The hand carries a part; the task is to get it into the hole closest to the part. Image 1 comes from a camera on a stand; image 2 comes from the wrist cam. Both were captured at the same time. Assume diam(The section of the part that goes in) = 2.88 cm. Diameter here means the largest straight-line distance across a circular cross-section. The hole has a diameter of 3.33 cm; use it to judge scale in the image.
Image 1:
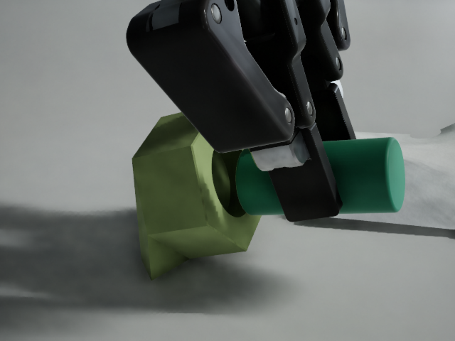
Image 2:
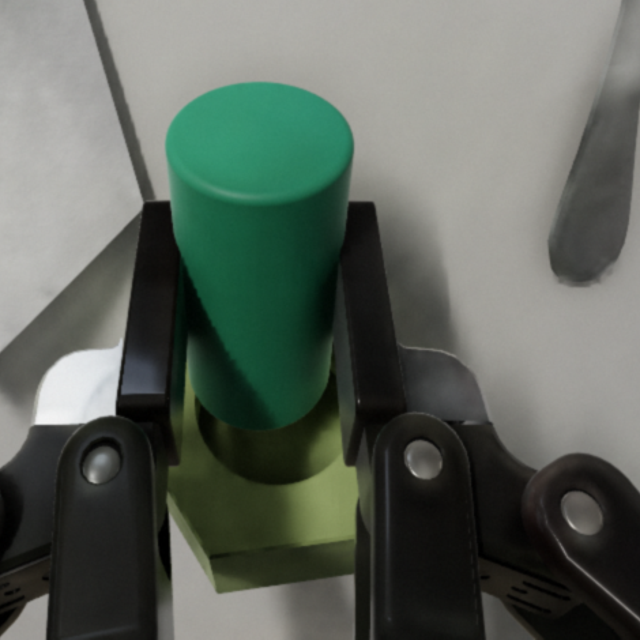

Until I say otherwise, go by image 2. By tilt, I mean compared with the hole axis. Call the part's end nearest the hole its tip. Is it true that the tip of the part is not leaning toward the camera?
No
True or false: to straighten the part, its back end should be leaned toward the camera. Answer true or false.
true
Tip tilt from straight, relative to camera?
7° toward the camera.
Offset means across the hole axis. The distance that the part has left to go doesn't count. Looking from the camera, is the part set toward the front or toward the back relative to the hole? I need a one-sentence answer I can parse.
It is set toward the back.
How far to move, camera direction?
4.6 mm toward the camera.
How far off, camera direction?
4.6 mm too far from the camera.
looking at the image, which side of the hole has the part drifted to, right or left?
left
